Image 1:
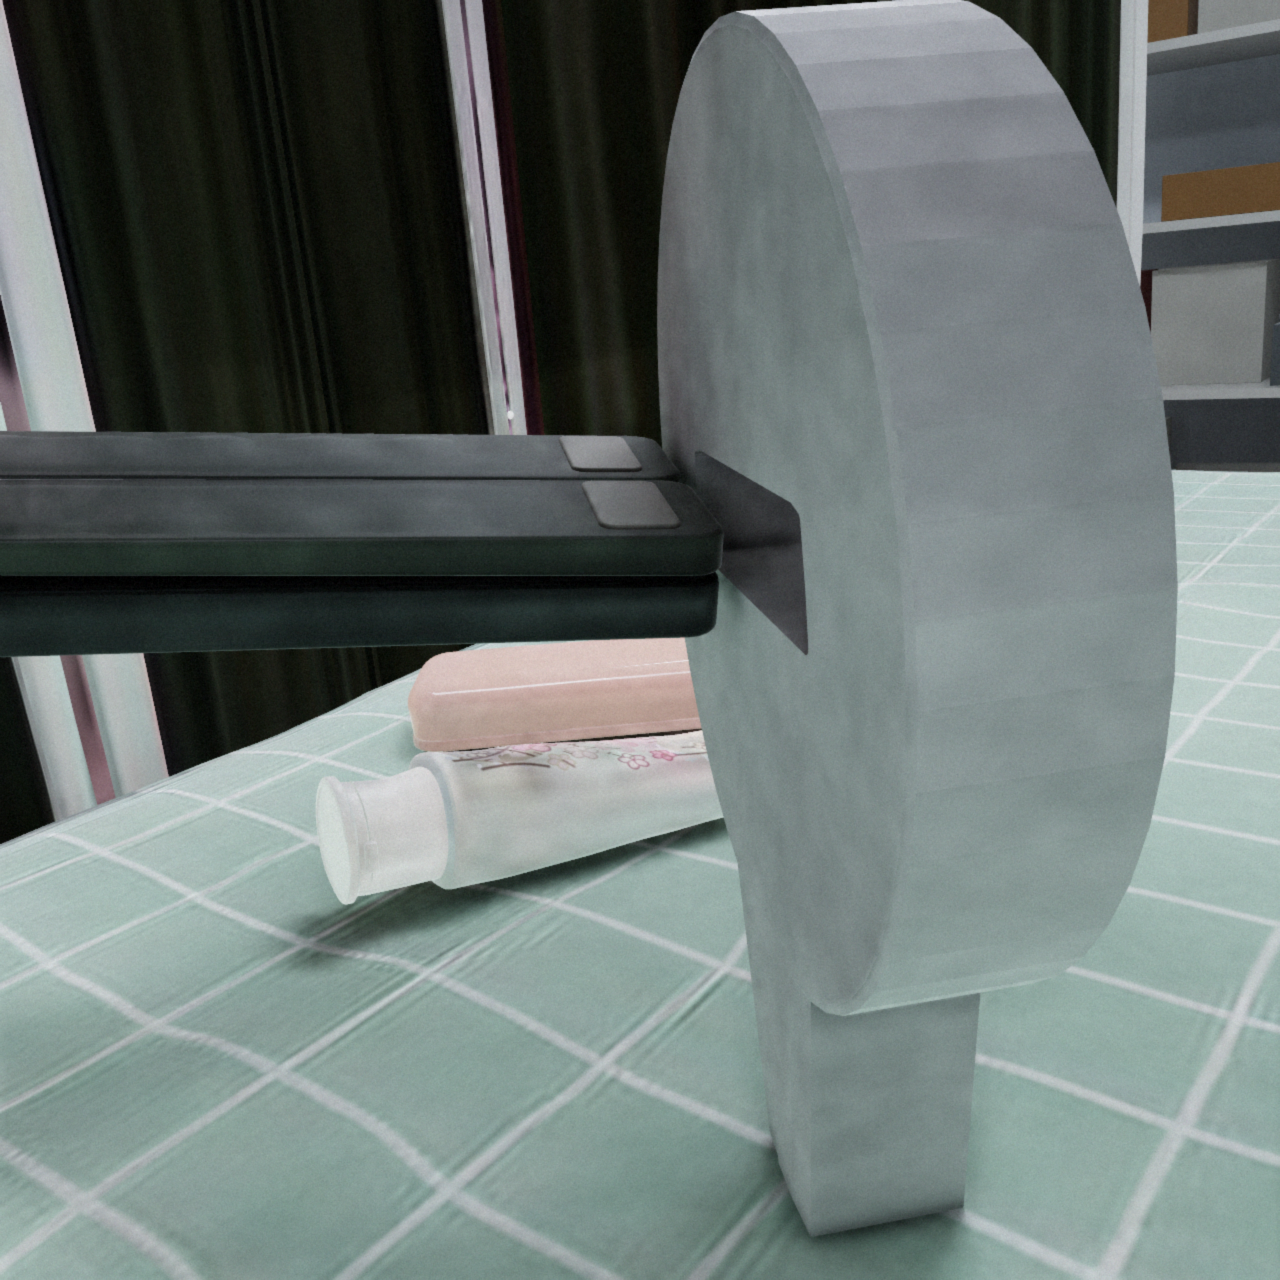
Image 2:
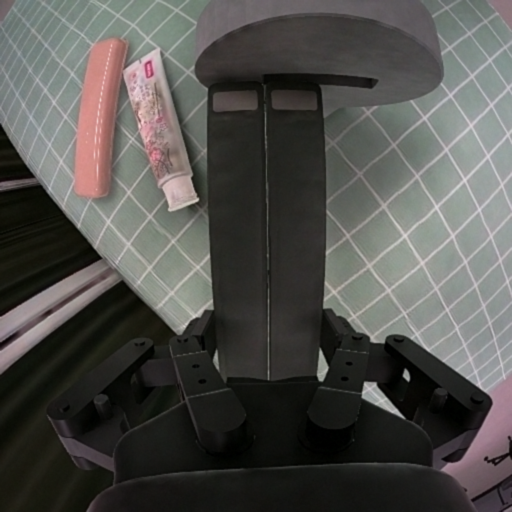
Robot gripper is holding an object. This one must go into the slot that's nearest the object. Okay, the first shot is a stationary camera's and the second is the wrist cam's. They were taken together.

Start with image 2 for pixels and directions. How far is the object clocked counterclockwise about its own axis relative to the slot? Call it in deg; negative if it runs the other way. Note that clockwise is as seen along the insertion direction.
-7.5
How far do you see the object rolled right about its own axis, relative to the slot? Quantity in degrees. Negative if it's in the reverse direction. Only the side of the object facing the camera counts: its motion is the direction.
7.5
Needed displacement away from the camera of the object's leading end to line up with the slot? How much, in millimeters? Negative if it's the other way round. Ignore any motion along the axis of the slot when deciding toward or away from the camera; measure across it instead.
-3.6
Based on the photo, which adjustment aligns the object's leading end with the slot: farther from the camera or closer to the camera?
closer
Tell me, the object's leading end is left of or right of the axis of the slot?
left
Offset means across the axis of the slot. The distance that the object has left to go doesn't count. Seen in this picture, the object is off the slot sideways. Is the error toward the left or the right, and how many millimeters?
Toward the left, 29.9 mm
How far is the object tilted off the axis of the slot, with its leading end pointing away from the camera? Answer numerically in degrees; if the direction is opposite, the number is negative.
6.8
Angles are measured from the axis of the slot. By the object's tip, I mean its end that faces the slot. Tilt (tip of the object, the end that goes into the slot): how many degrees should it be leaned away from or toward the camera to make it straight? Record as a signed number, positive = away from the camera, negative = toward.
-6.8°
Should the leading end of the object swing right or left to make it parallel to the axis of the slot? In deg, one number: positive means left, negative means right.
-1.3
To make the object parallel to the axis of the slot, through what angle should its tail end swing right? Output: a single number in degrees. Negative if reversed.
-1.3
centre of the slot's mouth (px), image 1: [741, 535]
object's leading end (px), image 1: [684, 524]
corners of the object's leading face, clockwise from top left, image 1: [655, 436], [730, 533], [721, 634], [651, 517]
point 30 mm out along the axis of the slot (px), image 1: [525, 561]
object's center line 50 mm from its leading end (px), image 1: [369, 525]
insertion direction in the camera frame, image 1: [0.98, -0.13, 0.12]
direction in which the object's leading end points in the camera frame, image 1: [0.98, -0.02, 0.17]
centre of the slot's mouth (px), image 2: [319, 79]
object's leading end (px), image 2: [264, 85]
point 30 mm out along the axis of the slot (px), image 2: [321, 131]
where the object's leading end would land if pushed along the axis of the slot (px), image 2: [264, 81]
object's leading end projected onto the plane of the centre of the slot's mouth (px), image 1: [700, 522]
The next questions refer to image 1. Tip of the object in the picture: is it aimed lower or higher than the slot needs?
lower
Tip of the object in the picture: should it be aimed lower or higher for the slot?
higher
